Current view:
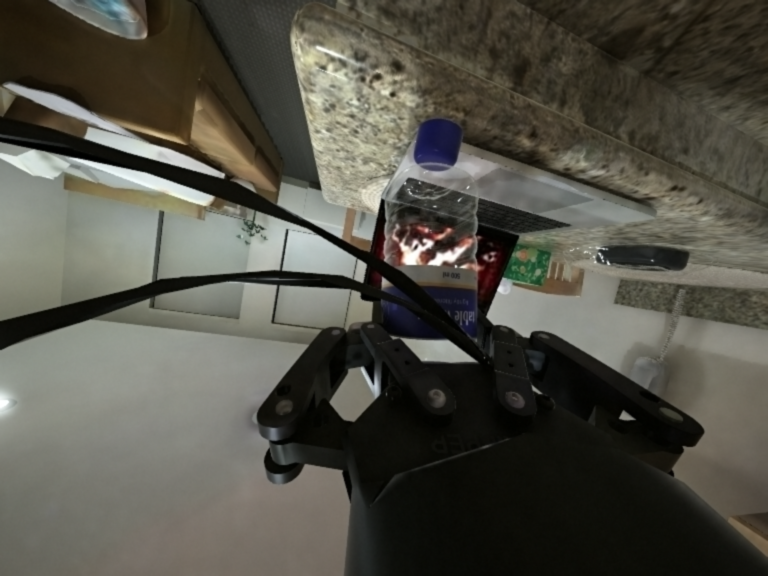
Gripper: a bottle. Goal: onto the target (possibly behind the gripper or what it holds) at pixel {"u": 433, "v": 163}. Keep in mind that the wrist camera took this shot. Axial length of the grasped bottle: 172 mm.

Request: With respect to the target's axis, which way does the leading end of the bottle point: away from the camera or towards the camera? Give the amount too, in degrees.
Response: Away, 9 deg
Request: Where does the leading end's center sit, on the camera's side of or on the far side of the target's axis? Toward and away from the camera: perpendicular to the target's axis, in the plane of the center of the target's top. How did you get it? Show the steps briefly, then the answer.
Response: Leading end at (429, 184), target at (433, 163)
Gap along the axis ≈ 11.8 mm
Pushed straight on, it lands at (433, 167)
Its miss has a component of 3.7 px away from the camera
Scale that way ≈ 0.68 px/mm
Offset = 3.7 / 0.68 = 5.4 mm
=> Far side
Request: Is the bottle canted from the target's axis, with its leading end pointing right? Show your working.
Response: Leading end at (429, 184)
50 mm back along its center line: (427, 251)
If it were straight, that would be at (414, 251)
The difference has a component of 12.1 px right
At about 1.37 px/mm, that's 12.1 / 1.37 = 8.8 mm
Its back end leans asin(8.8 / 50) = 10° that way, so its leading end points left
=> No
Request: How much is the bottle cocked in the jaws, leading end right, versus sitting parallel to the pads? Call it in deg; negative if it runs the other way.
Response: 1
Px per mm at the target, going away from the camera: 0.7
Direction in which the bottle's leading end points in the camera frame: [0.04, -1.00, 0.08]
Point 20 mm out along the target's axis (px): (427, 192)
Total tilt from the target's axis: 14 deg
